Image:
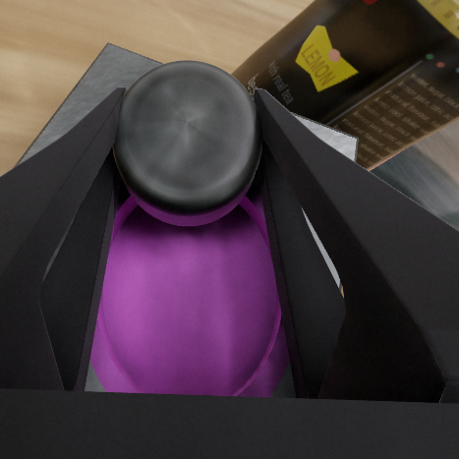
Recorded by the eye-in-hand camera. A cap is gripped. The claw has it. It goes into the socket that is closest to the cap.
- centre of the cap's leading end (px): (187, 145)
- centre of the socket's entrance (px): (187, 268)
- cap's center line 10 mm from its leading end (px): (187, 133)
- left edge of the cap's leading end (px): (118, 150)
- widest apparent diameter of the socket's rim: 241 px
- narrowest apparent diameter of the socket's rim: 188 px
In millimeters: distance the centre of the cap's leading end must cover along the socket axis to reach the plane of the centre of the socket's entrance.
Unclear from nearly end-on: about 1 to 13 mm. A side view would settle it.
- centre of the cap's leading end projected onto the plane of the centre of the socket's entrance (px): (187, 149)
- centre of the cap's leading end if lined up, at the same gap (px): (187, 266)
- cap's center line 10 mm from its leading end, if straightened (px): (186, 130)
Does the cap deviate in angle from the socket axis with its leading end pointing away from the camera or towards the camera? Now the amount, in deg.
5° away
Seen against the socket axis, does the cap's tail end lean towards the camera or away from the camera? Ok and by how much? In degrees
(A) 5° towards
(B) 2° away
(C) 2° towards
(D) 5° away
A
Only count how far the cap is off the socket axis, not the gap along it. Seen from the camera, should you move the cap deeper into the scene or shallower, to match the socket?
Shallower
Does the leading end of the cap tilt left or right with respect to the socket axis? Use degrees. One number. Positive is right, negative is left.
0
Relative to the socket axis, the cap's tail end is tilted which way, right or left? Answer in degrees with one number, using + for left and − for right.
0
